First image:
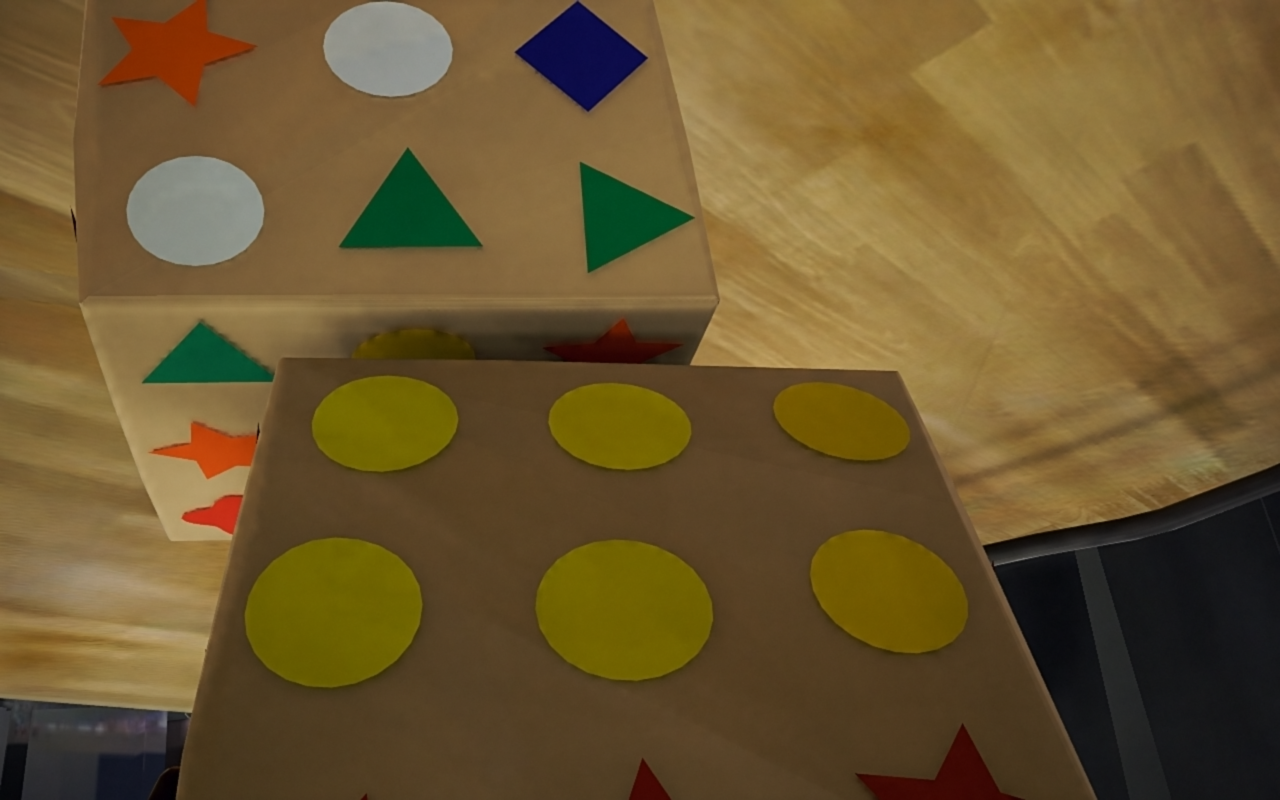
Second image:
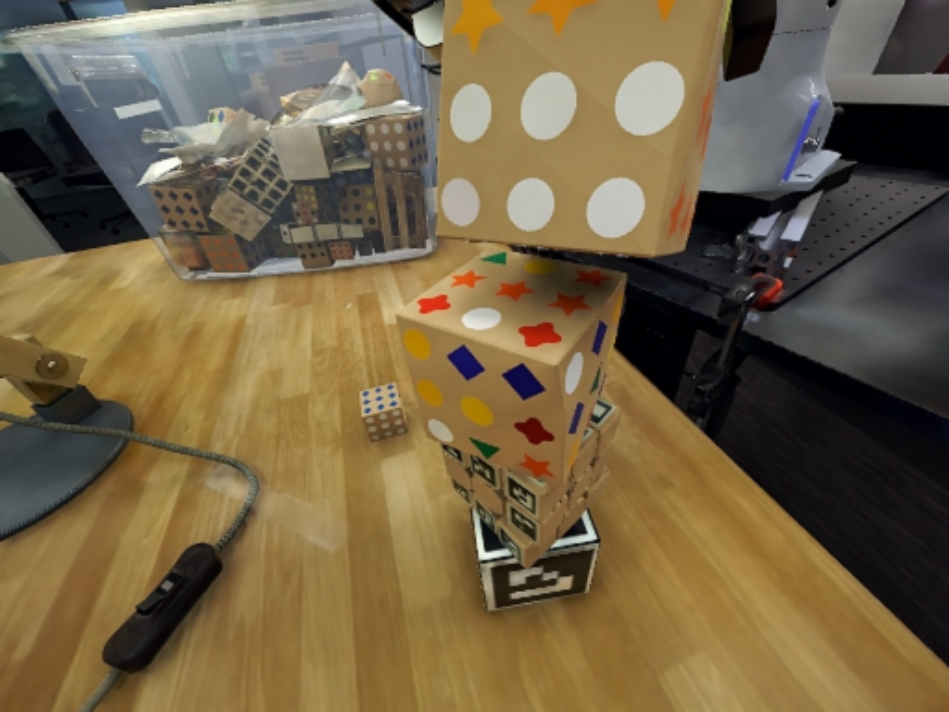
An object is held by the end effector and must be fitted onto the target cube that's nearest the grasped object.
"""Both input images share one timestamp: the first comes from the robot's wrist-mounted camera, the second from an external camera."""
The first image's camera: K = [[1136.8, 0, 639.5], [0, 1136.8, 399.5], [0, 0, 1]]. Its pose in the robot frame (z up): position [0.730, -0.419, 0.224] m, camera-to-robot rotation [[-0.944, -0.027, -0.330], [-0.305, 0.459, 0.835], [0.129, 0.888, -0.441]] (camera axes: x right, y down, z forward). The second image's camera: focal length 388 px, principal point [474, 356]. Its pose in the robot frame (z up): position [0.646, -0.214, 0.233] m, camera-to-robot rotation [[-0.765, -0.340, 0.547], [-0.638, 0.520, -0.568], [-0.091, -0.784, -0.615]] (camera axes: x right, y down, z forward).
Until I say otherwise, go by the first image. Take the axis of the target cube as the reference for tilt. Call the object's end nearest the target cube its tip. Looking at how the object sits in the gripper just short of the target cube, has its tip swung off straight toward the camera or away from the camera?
Its tip has swung 21° away from the camera.

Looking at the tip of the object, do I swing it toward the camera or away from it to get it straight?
Toward

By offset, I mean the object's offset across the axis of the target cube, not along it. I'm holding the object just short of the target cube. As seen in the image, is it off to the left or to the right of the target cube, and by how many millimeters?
To the right, 16.8 mm

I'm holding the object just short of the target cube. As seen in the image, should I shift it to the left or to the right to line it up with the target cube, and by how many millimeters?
To the left, 16.8 mm

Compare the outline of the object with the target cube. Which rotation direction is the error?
Counterclockwise

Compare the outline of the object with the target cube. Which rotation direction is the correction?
Clockwise

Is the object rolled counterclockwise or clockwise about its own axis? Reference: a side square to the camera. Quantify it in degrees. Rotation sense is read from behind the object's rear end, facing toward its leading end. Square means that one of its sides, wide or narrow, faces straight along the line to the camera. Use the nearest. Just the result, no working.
10° clockwise

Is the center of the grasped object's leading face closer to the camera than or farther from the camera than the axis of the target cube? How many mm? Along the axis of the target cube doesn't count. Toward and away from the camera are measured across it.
2.3 mm closer

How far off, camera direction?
2.3 mm too close to the camera.

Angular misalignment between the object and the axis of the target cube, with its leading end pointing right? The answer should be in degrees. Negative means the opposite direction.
+1

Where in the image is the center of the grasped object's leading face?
[575, 561]

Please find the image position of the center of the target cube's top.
[407, 447]

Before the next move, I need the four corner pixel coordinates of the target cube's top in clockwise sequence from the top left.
[65, 310], [725, 312], [611, 529], [167, 550]

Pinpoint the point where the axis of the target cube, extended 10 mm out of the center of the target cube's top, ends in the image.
[410, 533]

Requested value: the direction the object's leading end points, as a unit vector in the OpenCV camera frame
[-0.13, -0.67, 0.73]

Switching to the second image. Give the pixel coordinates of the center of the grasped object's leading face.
[569, 247]

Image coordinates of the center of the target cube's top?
[513, 289]

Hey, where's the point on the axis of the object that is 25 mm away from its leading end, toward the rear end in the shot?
[582, 151]

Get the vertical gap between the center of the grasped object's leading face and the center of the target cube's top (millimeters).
15.5

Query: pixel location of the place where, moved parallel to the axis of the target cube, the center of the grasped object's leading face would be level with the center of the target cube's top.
[566, 294]

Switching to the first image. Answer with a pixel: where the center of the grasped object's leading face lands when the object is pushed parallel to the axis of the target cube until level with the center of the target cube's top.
[560, 426]

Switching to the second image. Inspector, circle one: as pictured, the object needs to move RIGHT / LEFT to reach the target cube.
Left

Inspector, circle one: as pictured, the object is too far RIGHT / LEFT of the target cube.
Right
